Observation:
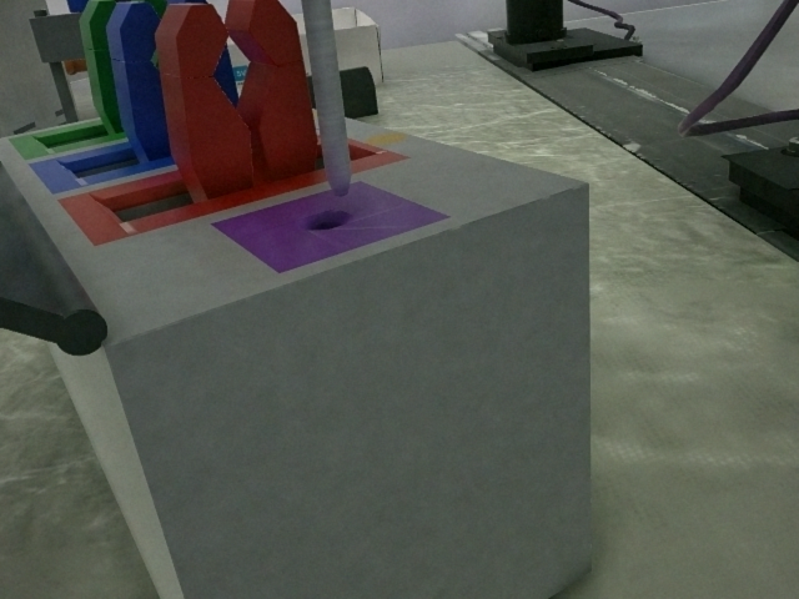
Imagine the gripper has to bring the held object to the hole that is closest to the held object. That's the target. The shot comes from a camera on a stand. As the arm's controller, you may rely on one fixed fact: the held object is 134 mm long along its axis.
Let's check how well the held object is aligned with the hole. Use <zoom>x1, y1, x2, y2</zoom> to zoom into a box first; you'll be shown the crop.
<zoom>220, 30, 430, 240</zoom>
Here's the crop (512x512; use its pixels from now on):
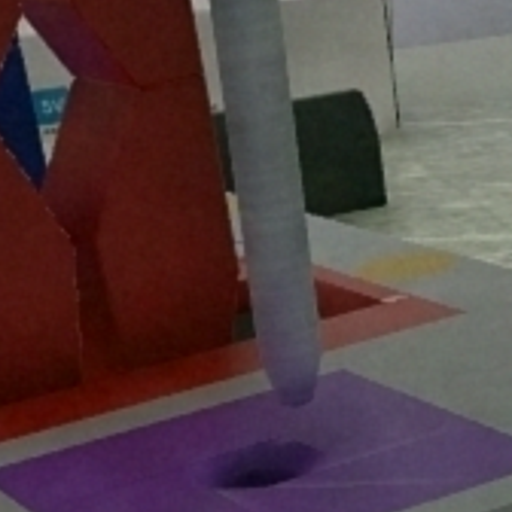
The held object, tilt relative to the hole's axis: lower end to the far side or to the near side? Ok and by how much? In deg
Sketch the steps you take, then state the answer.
If it were straight, the held object would be seen about 73° from end-on
It's seen about 70° from end-on
Its top leans 73 - 70 = 3° to the near side, so its lower end points to the far side
So: far side, 3 deg
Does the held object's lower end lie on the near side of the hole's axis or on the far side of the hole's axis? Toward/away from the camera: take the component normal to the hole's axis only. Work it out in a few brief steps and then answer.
Lower end at (297, 402), hole at (258, 465)
Gap along the axis ≈ 2.5 mm
Pushed straight in, it lands at (301, 432)
Its miss has a component of 26.6 px to the far side
Scale that way ≈ 4.06 px/mm
Offset = 26.6 / 4.06 = 6.6 mm
So: far side
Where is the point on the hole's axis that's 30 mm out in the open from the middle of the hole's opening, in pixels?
(193, 63)
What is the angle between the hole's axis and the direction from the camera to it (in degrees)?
71 deg
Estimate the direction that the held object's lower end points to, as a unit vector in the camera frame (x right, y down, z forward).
[0.09, 0.87, 0.48]
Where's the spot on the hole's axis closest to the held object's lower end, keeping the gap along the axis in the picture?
(253, 434)
